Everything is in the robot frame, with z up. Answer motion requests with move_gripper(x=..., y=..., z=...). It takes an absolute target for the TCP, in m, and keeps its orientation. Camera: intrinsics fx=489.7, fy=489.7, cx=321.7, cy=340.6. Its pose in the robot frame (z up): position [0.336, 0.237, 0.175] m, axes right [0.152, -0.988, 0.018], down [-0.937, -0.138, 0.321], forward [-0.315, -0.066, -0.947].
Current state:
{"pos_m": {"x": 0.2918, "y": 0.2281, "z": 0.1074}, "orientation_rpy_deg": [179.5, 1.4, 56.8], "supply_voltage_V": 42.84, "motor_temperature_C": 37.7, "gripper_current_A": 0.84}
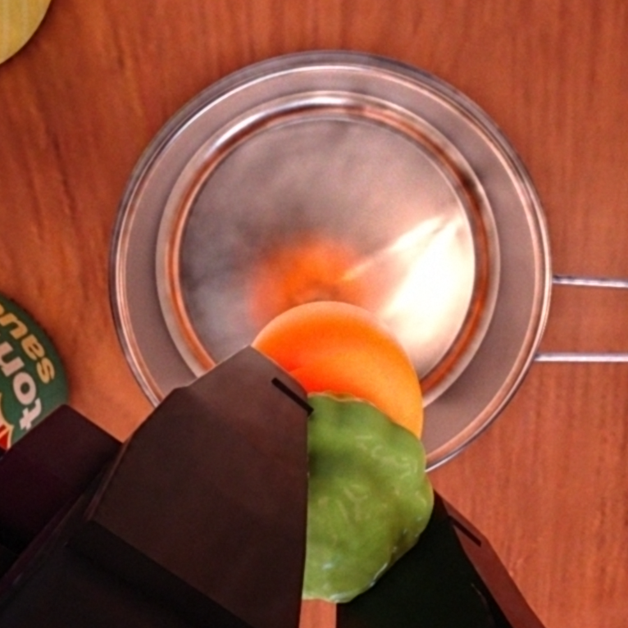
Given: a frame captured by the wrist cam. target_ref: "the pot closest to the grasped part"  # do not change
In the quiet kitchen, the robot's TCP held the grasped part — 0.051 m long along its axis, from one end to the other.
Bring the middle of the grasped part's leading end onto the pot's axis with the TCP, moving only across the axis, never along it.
move_gripper(x=0.3091, y=0.2295, z=0.1074)
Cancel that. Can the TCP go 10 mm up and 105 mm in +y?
move_gripper(x=0.2918, y=0.3331, z=0.1174)
